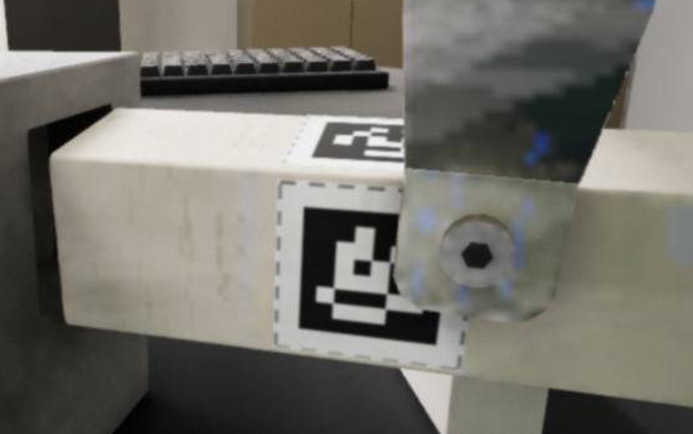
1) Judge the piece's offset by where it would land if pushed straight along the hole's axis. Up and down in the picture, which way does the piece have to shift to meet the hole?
Up
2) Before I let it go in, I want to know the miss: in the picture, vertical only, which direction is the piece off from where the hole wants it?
Down
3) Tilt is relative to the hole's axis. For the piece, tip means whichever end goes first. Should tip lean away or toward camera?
away
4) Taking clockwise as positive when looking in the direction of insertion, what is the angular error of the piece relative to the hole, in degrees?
-6°
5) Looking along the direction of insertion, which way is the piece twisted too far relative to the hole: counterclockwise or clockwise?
counterclockwise
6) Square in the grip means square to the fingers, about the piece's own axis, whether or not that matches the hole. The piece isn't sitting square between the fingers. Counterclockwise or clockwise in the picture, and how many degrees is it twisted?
Counterclockwise, 6°
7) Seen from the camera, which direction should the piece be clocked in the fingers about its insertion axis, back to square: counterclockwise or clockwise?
clockwise
